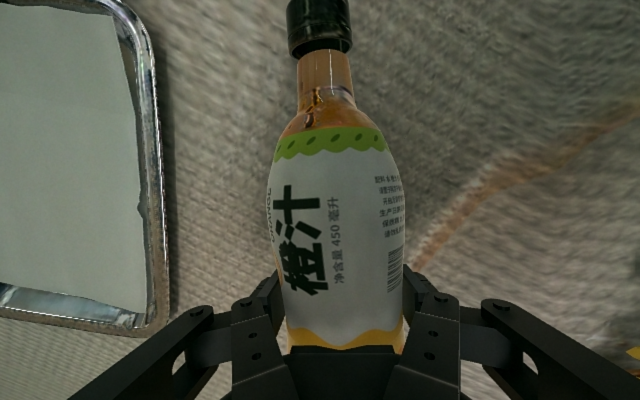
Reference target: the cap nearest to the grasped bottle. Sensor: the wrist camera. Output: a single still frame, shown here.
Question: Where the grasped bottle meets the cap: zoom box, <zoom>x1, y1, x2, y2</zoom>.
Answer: <zoom>170, 0, 470, 300</zoom>
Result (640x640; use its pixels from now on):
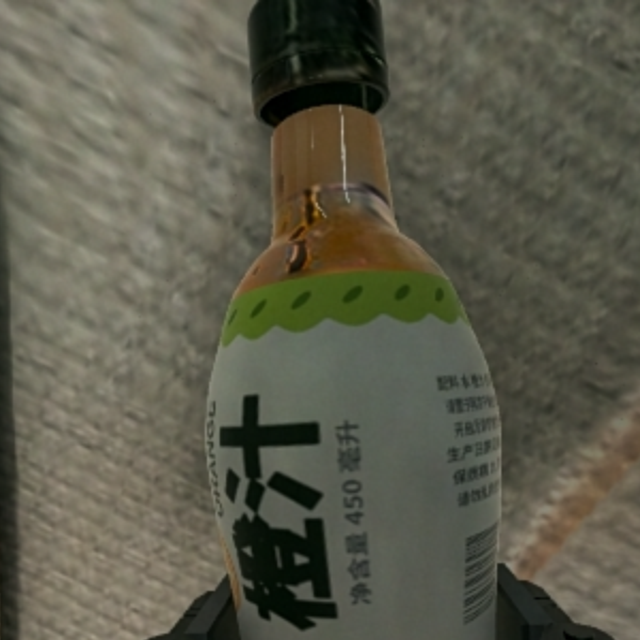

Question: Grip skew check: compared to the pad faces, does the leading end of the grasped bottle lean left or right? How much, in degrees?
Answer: 1° left

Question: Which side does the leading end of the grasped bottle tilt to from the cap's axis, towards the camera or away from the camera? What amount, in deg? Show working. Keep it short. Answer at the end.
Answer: If it were straight, the grasped bottle would be seen about 74° from end-on
It's seen about 63° from end-on
Its back end leans 74 - 63 = 11° towards the camera, so its leading end points away from the camera
Final answer: 11° away

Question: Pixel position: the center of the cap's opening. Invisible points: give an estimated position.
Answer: x=321, y=109

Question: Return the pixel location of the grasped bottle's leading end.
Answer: x=326, y=138

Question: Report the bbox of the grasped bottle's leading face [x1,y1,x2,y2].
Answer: [271, 104, 381, 165]

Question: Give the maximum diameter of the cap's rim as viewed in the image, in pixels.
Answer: 125

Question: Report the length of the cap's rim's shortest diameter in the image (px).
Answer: 47

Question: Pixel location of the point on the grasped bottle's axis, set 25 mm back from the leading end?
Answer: x=334, y=245

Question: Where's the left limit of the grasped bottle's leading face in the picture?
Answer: x=271, y=145

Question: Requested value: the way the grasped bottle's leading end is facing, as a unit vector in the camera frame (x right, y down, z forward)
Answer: [-0.09, -0.99, -0.06]

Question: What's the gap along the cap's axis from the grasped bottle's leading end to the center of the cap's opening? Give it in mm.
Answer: 5.6 mm

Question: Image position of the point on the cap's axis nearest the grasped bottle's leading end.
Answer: x=324, y=136

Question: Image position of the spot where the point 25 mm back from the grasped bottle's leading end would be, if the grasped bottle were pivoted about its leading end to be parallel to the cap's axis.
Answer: x=336, y=249

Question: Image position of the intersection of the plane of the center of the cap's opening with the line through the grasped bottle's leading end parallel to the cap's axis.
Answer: x=323, y=111

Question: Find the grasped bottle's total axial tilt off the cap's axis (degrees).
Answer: 12
